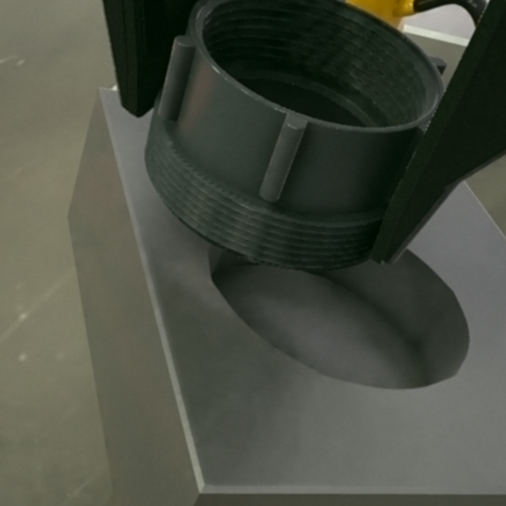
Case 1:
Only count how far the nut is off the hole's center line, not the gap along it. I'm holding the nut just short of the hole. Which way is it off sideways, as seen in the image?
Left.
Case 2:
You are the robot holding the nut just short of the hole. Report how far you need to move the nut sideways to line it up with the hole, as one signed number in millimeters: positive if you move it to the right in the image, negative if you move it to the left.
+23 mm
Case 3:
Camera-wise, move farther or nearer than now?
Nearer
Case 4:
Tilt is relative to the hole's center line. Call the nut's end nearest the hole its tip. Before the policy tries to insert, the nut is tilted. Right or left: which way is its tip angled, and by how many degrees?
Right, 2 degrees
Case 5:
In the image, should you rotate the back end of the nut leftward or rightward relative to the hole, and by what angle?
Rightward, 2°
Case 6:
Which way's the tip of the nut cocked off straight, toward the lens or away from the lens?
Away
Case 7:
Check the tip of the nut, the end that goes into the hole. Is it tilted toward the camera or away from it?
Away from it
